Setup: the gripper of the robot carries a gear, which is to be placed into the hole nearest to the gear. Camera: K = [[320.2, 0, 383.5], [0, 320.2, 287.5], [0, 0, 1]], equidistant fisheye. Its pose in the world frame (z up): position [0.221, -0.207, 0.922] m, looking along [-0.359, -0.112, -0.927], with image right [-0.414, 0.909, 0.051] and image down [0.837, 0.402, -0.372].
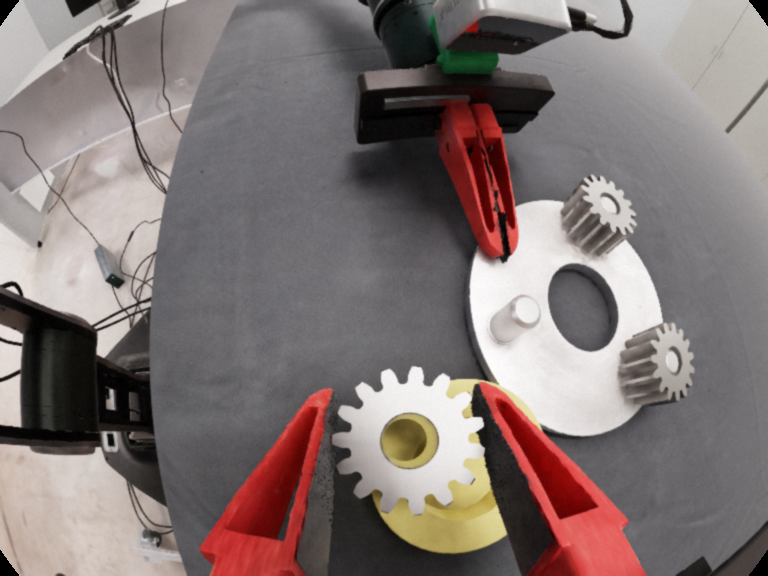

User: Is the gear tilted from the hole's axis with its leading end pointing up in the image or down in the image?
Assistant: down

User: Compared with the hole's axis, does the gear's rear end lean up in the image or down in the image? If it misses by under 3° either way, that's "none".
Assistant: up

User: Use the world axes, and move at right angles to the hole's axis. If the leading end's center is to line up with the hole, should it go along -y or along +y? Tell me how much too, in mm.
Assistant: +y, 28.7 mm

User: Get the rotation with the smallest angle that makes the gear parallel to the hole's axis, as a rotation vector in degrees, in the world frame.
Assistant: [-5, 3, 0]

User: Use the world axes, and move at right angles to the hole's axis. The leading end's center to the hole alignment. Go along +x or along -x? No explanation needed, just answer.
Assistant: +x

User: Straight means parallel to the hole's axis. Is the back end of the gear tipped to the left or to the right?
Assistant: left

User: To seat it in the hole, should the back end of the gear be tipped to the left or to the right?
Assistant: right

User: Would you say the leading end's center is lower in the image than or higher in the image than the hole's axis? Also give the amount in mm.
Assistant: higher, 14.7 mm

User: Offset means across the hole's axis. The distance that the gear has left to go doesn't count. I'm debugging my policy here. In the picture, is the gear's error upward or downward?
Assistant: Upward

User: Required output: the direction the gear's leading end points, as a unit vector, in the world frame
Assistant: [0.05, 0.09, -0.99]

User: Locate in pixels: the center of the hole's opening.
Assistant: [465, 470]

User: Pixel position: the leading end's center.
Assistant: [404, 439]

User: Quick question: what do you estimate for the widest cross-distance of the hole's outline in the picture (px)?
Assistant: 109 px

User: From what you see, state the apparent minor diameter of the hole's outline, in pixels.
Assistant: 98 px

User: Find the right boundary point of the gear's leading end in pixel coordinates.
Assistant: [465, 436]

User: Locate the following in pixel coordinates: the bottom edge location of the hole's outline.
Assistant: [465, 520]

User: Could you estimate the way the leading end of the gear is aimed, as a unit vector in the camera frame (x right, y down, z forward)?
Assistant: [0.01, 0.45, 0.89]

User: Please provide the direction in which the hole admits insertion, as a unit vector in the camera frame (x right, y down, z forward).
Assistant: [-0.05, 0.37, 0.93]

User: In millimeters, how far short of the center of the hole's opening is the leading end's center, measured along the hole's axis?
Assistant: 10.9 mm

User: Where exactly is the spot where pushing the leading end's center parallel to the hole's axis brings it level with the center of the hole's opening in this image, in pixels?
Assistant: [401, 437]
